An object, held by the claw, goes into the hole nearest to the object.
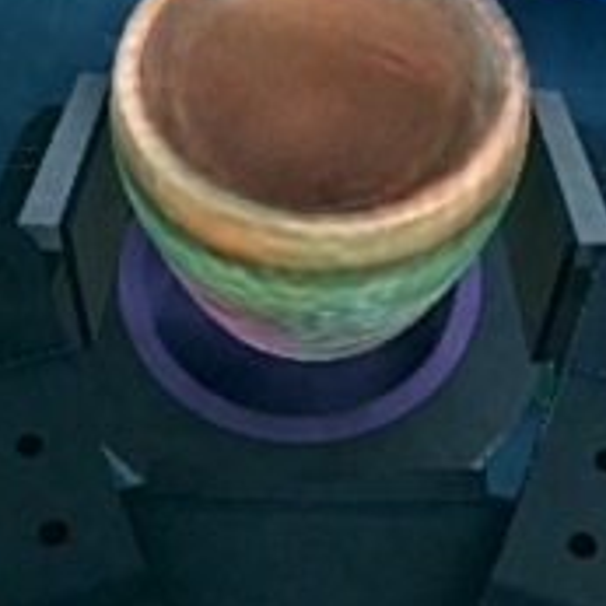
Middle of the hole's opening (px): [300, 265]
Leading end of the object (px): [314, 249]
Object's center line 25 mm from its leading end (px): [317, 170]
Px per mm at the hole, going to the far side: 4.7
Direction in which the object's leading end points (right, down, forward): [-0.01, 0.62, 0.78]
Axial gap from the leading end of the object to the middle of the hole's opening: 7 mm
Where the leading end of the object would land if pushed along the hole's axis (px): [312, 266]
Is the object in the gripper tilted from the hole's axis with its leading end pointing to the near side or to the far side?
Near side
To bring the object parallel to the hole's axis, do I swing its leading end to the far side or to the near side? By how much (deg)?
2 degrees to the far side
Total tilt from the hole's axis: 2 degrees
